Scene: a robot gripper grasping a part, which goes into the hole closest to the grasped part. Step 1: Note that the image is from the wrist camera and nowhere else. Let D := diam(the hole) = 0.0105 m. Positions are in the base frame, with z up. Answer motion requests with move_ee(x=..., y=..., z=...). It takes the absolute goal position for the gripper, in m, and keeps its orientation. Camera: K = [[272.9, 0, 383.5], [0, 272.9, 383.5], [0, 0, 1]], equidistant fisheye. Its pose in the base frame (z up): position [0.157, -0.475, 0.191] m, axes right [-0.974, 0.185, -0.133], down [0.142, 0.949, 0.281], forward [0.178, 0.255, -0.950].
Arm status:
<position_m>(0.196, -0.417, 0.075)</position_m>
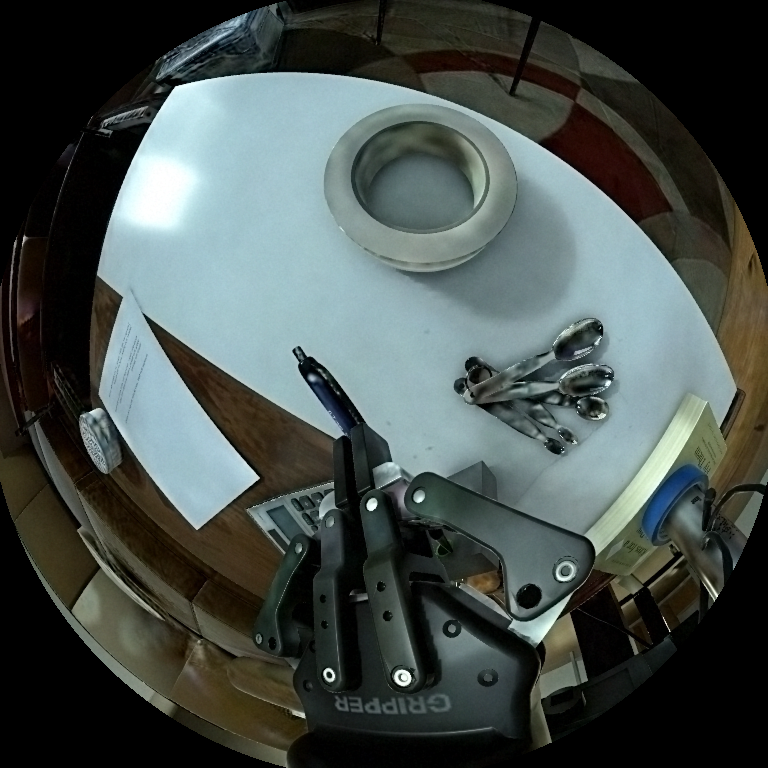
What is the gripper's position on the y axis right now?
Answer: -0.417 m
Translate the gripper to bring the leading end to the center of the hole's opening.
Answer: move_ee(x=0.200, y=-0.414, z=0.069)
